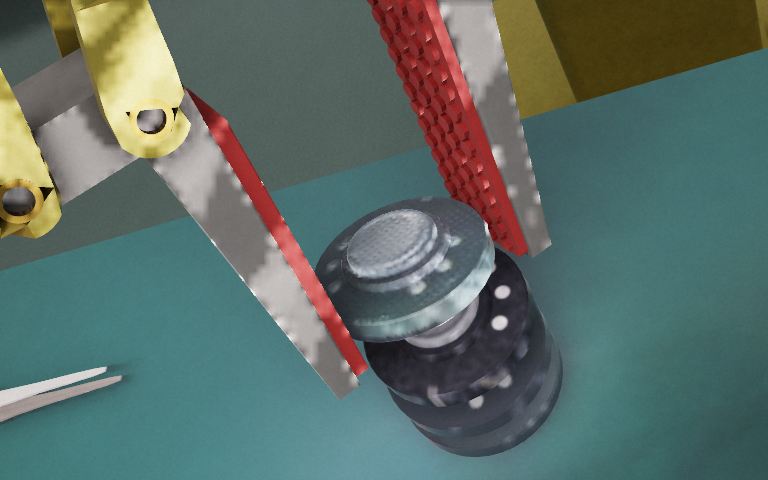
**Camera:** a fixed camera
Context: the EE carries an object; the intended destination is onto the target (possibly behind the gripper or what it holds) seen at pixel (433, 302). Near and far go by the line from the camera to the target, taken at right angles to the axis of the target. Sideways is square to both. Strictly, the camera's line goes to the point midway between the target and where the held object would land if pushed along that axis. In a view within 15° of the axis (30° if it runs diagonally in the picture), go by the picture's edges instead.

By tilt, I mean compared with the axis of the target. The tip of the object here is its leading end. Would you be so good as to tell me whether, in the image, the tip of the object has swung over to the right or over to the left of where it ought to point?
It has swung 11° over to the left.
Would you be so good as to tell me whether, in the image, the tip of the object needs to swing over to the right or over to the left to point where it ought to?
It needs to swing 11° over to the right.
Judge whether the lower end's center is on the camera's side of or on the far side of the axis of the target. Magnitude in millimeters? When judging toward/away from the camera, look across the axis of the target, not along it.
far side, 4.1 mm
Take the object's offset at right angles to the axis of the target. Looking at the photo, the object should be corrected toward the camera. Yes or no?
Yes
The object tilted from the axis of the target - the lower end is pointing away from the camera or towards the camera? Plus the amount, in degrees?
towards, 11°
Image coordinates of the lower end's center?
(406, 274)
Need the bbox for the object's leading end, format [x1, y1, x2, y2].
[321, 214, 494, 343]
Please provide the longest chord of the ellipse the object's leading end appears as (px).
184 px
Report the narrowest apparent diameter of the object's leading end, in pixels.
113 px
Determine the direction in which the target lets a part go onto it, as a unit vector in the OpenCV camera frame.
[0.43, 0.54, 0.73]
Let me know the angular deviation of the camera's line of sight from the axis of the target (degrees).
38°
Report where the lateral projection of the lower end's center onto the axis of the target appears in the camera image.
(419, 285)
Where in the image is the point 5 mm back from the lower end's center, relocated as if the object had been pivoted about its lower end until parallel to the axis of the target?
(395, 261)
